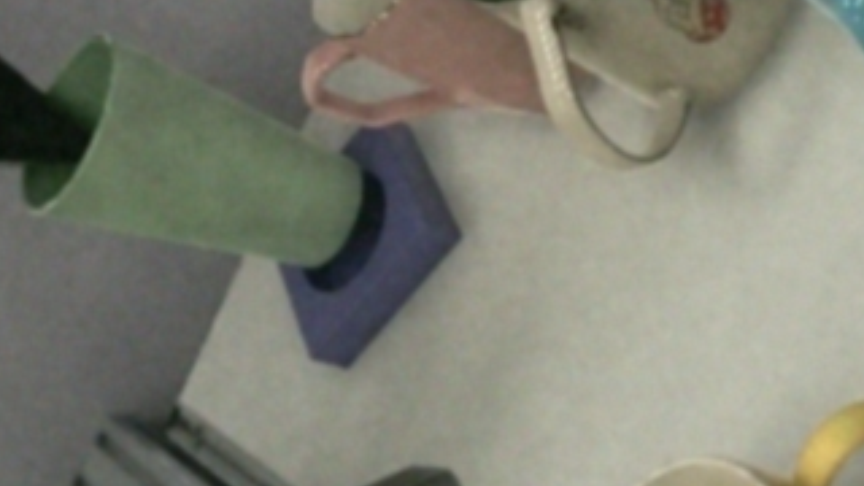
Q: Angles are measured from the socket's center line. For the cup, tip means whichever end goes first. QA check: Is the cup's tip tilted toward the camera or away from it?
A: The tip is tilted 3.7° toward the camera.
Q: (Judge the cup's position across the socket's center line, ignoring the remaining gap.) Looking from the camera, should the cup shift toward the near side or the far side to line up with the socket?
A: Near side
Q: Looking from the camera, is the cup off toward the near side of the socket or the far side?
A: Far side
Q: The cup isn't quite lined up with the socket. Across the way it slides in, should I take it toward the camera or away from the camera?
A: toward
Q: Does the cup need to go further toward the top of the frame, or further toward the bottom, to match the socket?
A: Further toward the bottom
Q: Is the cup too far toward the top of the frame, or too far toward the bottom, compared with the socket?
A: Too far toward the top
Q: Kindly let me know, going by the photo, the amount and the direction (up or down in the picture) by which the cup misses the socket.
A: Up, 6.2 mm
